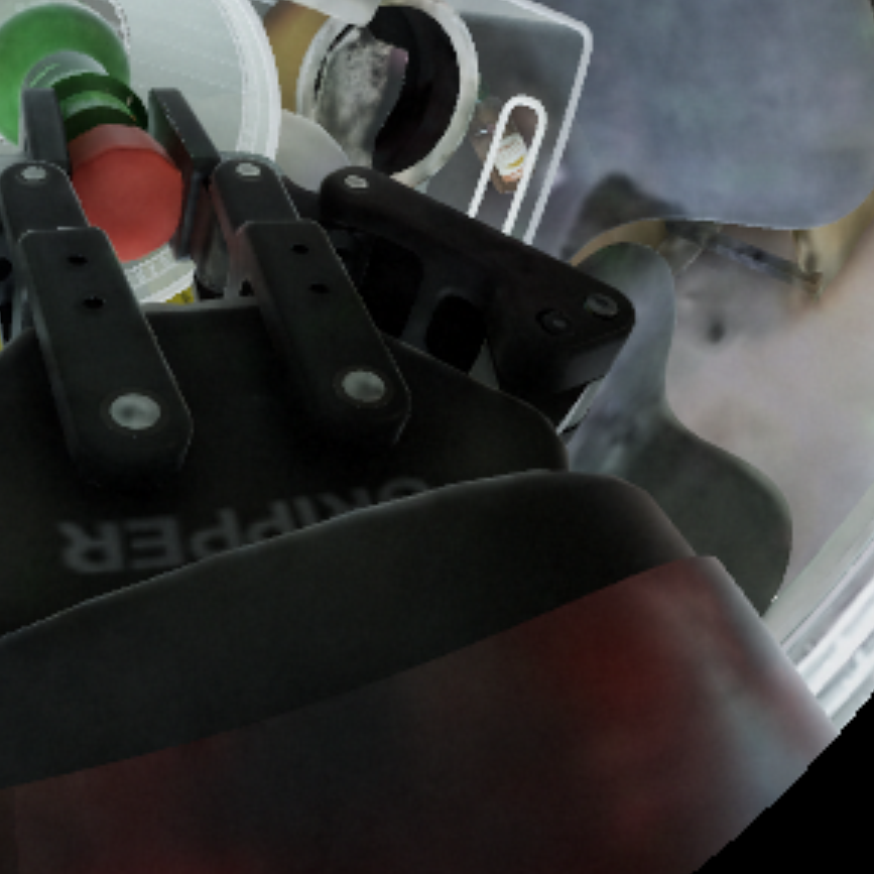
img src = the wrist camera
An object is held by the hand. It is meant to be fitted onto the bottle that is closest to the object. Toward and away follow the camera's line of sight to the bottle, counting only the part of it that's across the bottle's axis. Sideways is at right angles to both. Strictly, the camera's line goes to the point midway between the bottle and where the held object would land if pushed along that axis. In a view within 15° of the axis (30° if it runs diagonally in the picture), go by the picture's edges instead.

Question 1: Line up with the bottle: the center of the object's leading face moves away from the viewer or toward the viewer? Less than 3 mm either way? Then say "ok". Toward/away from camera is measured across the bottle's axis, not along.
Toward
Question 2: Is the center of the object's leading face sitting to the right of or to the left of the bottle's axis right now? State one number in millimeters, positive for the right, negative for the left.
0.1
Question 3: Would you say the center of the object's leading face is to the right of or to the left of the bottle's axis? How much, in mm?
Right, 0.1 mm
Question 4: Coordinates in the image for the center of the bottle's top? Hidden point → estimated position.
(98, 155)
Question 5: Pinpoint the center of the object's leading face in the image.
(111, 179)
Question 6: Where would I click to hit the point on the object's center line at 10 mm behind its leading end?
(120, 198)
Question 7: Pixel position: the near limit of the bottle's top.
(75, 112)
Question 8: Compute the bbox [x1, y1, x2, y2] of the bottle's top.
[48, 106, 148, 202]
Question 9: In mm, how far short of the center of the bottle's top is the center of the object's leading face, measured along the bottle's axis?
2.0 mm
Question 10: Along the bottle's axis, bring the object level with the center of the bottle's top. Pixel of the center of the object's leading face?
(109, 176)
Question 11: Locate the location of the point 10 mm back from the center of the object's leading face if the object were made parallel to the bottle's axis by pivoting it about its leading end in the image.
(120, 195)
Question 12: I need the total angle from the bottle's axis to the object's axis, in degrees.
3 deg
